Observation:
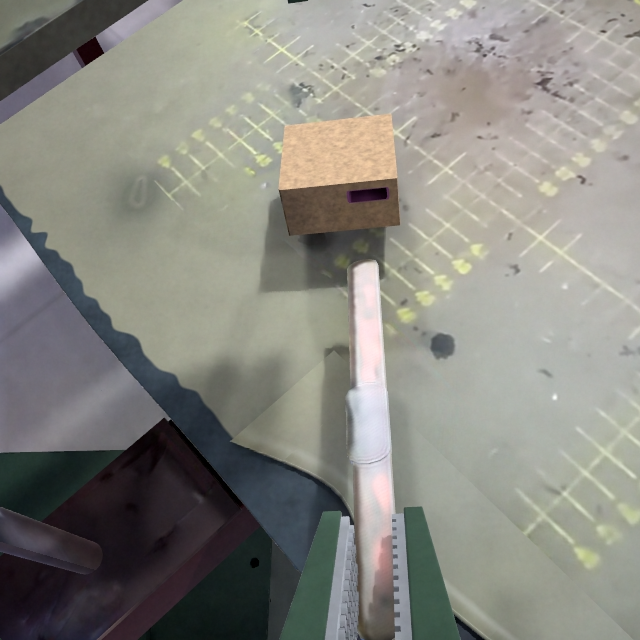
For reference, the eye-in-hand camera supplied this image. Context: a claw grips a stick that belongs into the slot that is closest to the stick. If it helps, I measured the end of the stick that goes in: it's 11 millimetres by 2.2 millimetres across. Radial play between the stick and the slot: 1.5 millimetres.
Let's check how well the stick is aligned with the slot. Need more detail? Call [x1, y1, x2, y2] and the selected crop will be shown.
[260, 170, 450, 360]
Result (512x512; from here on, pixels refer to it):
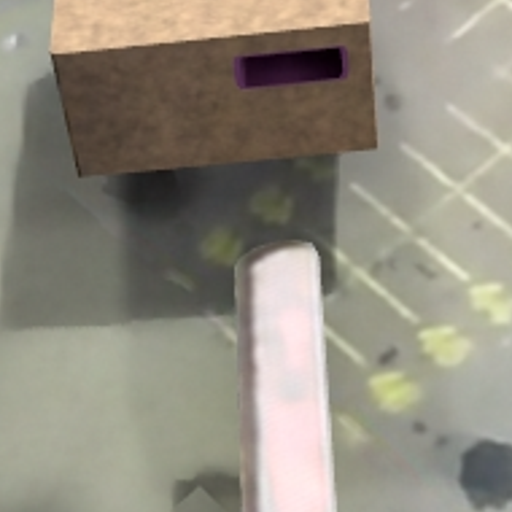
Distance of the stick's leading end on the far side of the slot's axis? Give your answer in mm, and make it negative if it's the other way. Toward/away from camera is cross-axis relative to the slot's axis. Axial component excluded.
9.6
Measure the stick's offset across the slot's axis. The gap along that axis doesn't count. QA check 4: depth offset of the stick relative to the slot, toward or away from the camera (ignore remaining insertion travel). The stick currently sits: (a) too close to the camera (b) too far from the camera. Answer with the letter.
b
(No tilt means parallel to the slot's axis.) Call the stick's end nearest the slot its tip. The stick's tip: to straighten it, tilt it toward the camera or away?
Away, by 3°.
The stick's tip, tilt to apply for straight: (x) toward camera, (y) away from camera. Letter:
y
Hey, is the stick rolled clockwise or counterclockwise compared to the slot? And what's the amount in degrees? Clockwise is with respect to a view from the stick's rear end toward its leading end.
Counterclockwise, 9°
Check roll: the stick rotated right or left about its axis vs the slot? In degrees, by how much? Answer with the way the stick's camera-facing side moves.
Left, 9°
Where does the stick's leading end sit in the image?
[275, 246]
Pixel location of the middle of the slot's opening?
[291, 67]
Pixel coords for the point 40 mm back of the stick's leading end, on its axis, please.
[287, 491]
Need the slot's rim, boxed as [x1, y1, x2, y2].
[238, 47, 343, 87]
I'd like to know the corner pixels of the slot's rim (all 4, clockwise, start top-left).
[238, 57], [341, 47], [343, 77], [242, 87]
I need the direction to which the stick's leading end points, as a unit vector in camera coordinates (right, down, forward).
[0.01, -0.77, 0.63]
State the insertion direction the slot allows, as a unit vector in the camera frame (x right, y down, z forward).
[0.02, -0.74, 0.67]
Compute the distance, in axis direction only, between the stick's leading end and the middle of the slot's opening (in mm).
25.1 mm
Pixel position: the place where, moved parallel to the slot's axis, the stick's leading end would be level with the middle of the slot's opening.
[271, 123]
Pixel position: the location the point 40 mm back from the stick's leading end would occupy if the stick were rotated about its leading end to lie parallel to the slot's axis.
[283, 481]
